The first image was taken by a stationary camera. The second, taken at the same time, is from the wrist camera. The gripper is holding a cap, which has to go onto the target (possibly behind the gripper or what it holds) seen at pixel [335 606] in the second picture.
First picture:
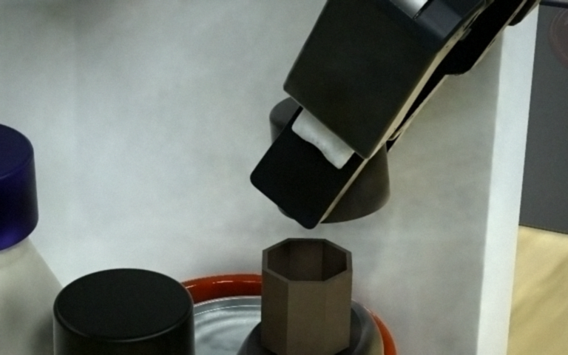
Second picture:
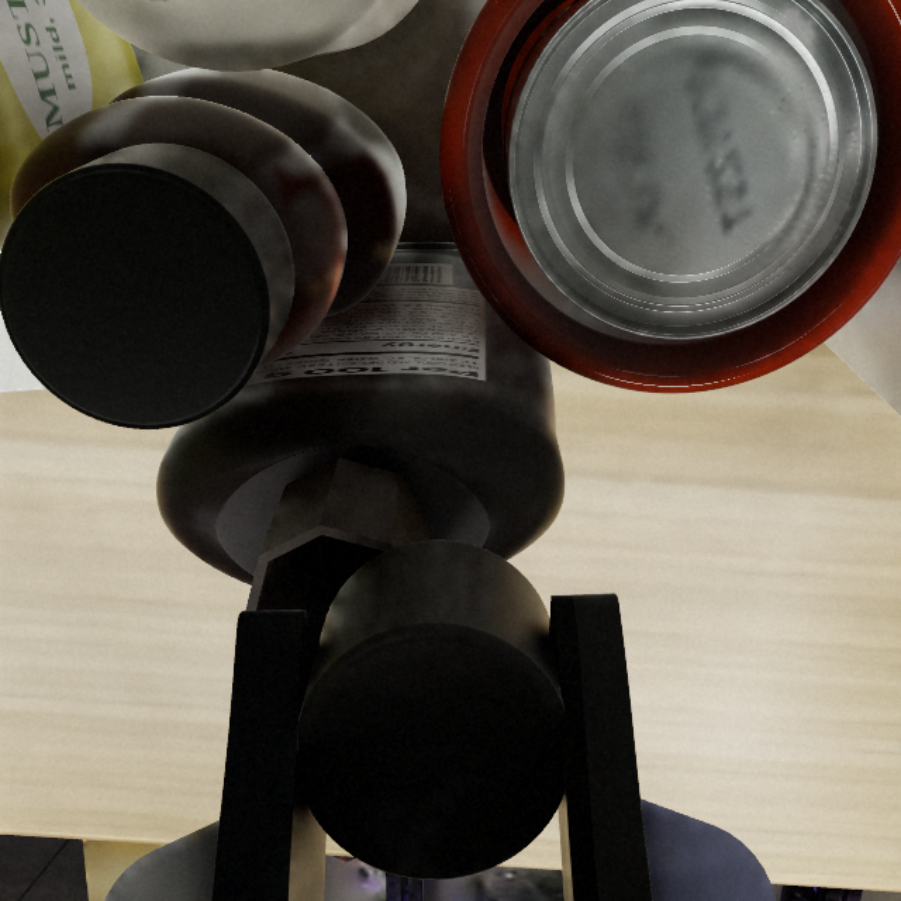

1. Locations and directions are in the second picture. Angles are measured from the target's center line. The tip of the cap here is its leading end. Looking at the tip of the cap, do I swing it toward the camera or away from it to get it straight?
Toward
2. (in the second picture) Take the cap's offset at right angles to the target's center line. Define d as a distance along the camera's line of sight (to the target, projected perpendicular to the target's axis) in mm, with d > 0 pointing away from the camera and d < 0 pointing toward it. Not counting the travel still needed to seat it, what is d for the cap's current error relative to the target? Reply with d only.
-2
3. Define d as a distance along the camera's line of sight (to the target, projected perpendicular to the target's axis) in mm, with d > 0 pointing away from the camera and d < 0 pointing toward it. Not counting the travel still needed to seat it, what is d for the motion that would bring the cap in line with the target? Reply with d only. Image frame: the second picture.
2
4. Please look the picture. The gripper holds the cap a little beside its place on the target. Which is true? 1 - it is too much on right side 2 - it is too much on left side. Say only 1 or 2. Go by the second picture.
1
